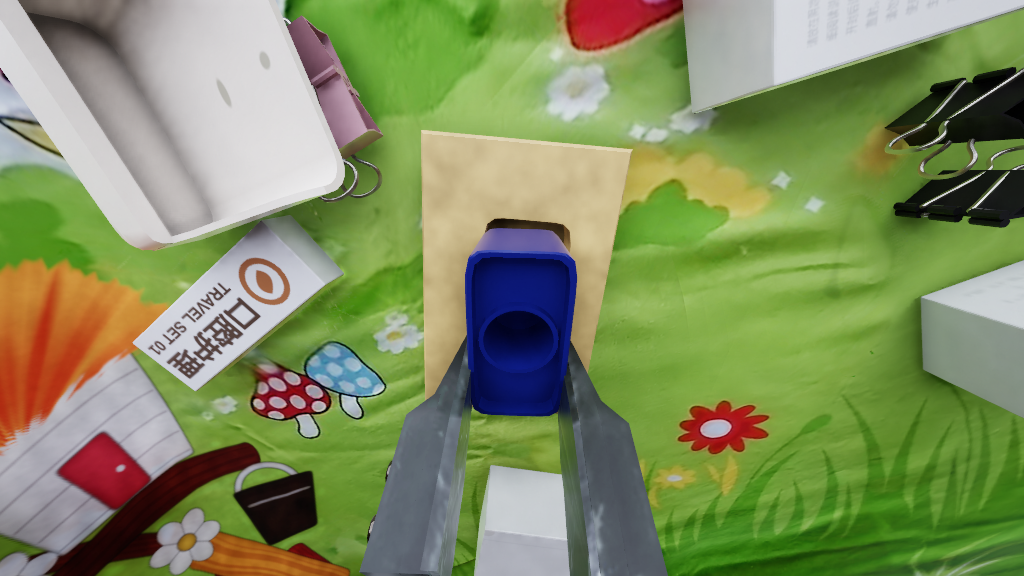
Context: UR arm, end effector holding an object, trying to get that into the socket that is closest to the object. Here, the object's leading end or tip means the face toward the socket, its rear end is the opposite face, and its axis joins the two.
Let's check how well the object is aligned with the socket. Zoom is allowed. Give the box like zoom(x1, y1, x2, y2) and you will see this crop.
zoom(400, 130, 670, 400)
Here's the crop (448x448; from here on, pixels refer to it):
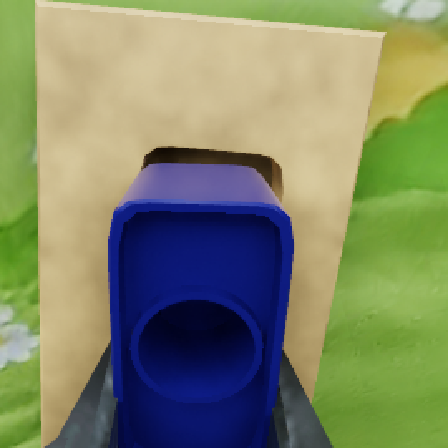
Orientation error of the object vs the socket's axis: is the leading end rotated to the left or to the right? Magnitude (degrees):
Right, 1°
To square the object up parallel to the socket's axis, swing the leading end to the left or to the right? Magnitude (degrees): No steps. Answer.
Left, 1°
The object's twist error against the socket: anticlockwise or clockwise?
The twist error is anticlockwise.
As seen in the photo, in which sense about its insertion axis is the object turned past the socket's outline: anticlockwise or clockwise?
anticlockwise
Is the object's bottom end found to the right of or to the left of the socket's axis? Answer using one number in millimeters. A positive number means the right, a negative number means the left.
-0.9
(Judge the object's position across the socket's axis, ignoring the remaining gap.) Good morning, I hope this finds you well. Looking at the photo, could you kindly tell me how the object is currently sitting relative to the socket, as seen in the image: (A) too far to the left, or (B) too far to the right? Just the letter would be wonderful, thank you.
A
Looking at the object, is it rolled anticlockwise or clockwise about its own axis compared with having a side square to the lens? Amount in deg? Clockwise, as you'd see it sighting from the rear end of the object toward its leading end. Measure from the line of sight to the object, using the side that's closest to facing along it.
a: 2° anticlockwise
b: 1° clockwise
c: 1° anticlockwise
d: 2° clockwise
d
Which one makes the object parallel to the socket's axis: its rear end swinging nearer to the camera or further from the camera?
Nearer
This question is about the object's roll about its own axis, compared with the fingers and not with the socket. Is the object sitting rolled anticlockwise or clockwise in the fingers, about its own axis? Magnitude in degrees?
Anticlockwise, 1°
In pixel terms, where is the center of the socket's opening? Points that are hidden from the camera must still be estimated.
(201, 278)
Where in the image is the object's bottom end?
(196, 281)
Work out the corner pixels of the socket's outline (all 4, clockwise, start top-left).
(139, 143), (289, 156), (253, 392), (126, 382)
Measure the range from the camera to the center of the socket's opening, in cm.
10.1 cm
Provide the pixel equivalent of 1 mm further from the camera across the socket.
4.8
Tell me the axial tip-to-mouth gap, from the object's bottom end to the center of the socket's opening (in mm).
1.8 mm
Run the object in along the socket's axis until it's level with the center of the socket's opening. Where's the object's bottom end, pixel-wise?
(196, 277)
